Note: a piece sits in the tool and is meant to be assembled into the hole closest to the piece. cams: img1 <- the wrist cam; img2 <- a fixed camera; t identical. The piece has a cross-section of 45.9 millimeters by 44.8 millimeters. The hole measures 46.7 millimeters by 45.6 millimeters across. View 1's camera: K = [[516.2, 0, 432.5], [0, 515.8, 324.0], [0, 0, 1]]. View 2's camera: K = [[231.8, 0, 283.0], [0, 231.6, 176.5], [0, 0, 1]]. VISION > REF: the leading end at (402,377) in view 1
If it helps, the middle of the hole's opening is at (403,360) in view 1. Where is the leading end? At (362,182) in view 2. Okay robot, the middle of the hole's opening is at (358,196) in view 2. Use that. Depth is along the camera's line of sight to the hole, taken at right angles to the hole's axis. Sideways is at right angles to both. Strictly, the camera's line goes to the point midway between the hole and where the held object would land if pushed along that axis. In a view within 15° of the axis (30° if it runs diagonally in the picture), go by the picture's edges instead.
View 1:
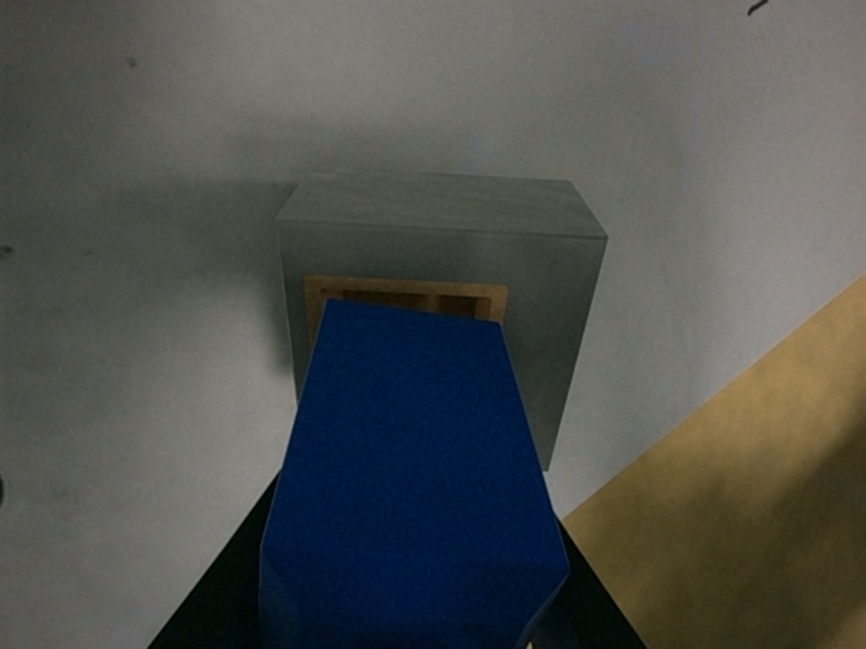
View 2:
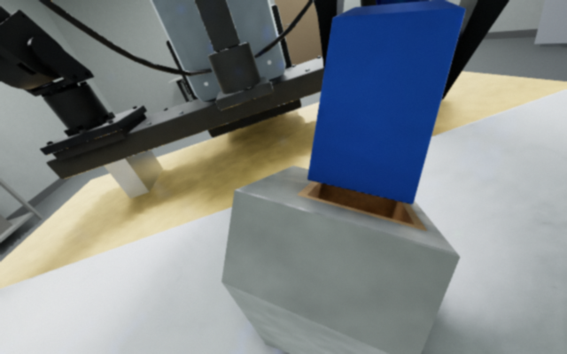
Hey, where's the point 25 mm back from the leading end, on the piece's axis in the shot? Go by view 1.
(401,441)
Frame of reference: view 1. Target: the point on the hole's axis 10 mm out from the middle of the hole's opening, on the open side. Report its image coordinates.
(401,382)
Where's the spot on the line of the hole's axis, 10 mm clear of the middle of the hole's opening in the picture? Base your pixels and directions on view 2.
(363,178)
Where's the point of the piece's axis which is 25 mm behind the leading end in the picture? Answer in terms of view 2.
(372,134)
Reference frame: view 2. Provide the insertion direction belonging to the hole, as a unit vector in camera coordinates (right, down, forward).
[-0.18, 0.96, 0.23]
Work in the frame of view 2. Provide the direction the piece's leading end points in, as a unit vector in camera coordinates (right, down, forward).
[-0.13, 0.97, 0.22]
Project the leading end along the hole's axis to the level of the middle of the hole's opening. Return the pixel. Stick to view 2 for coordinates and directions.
(358,196)
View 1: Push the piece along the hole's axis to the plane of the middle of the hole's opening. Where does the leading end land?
(403,360)
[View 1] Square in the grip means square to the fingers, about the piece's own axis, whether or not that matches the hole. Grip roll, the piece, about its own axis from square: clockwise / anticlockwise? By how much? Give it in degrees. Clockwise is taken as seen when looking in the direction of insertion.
9 degrees clockwise
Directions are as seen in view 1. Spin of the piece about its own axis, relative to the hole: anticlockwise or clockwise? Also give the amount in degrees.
8 degrees clockwise
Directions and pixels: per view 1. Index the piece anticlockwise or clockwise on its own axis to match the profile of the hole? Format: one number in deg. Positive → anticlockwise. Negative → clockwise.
8
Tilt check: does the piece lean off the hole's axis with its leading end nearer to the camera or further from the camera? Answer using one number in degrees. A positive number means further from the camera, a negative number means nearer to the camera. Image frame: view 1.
1
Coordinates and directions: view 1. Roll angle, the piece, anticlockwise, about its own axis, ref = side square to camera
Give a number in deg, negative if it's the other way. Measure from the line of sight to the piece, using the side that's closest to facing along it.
-9
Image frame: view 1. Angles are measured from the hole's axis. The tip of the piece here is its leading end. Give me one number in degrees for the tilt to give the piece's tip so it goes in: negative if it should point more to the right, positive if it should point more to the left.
-3°
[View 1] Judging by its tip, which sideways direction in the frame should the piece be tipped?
Right
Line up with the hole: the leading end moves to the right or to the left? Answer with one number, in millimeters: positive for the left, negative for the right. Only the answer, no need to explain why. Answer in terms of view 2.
0.1
